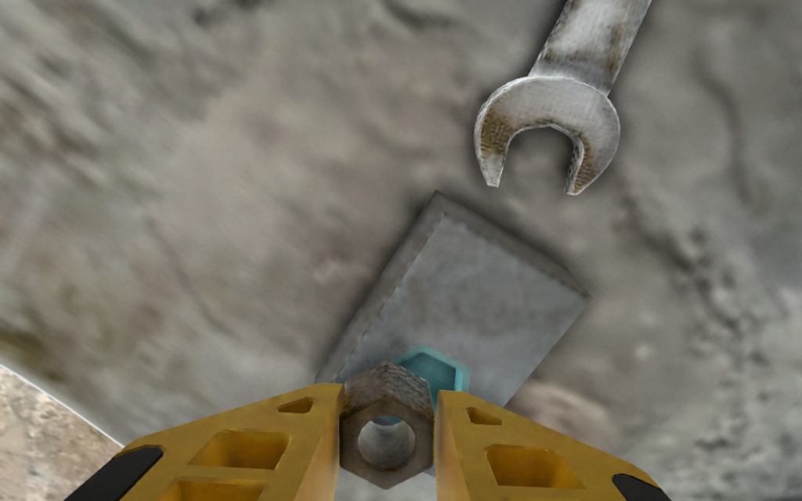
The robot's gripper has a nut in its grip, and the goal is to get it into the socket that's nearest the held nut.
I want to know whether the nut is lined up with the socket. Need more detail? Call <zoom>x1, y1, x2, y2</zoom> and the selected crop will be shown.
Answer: <zoom>260, 231, 530, 501</zoom>
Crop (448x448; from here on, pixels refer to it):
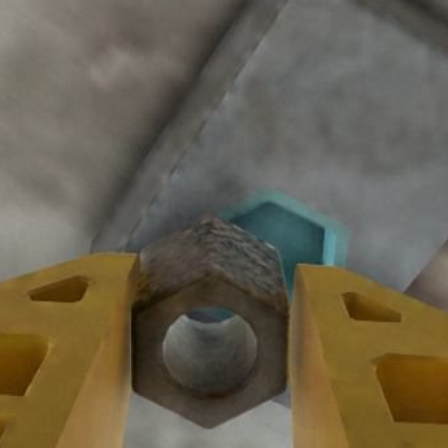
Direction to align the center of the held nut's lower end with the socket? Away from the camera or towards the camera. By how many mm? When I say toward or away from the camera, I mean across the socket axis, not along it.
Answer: Away, 2.7 mm
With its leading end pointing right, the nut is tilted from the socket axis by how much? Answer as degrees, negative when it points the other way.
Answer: -0.7
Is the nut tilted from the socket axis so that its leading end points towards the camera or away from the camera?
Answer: Away
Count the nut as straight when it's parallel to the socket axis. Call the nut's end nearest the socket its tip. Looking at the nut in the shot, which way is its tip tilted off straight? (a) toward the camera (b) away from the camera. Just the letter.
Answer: b
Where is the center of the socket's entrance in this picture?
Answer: x=265, y=266
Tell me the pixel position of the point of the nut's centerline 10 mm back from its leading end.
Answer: x=210, y=331
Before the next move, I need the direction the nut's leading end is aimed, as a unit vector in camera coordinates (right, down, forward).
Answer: [-0.03, -0.20, 0.98]
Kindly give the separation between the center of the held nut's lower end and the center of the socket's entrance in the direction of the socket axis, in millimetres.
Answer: 7.0 mm
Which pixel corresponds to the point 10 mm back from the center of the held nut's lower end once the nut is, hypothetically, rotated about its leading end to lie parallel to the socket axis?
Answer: x=210, y=345
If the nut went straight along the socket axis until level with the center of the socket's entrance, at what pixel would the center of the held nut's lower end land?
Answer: x=209, y=252
